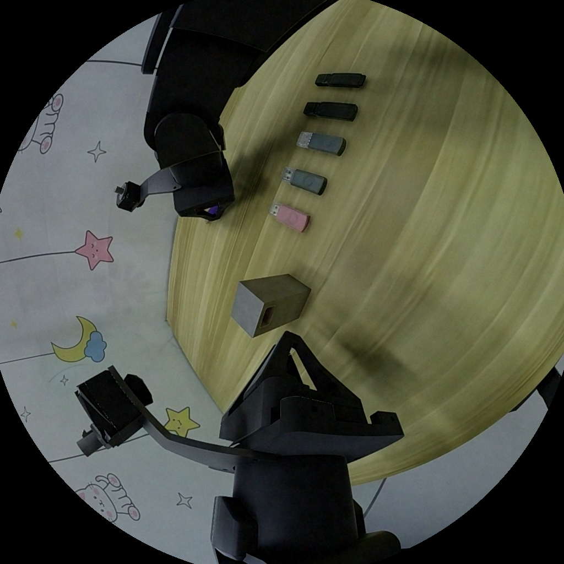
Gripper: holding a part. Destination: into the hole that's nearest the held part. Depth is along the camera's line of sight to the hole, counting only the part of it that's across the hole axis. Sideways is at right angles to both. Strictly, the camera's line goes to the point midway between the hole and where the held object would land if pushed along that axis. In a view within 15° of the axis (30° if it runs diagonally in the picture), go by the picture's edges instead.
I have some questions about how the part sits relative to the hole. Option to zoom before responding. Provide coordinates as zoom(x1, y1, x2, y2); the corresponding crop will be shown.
zoom(220, 270, 320, 370)
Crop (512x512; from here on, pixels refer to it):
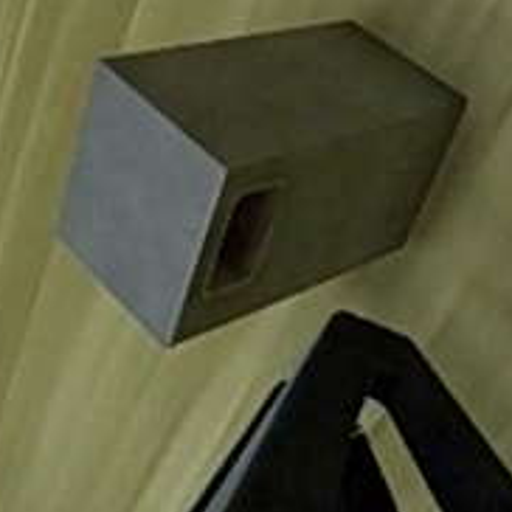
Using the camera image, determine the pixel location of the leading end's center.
[317, 339]
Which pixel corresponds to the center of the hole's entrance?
[244, 239]
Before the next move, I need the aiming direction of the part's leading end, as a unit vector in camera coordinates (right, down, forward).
[-0.67, -0.62, 0.41]
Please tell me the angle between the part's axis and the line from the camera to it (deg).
77°
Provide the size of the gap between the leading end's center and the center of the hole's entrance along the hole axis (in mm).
16 mm
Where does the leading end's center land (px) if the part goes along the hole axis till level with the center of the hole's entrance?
[252, 282]
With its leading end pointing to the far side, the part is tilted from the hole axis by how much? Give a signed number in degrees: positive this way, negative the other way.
-8
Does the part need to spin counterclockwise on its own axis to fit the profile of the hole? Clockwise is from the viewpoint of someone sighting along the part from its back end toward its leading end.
Yes
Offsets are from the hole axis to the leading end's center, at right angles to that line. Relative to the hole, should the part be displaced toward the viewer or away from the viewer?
Toward the viewer
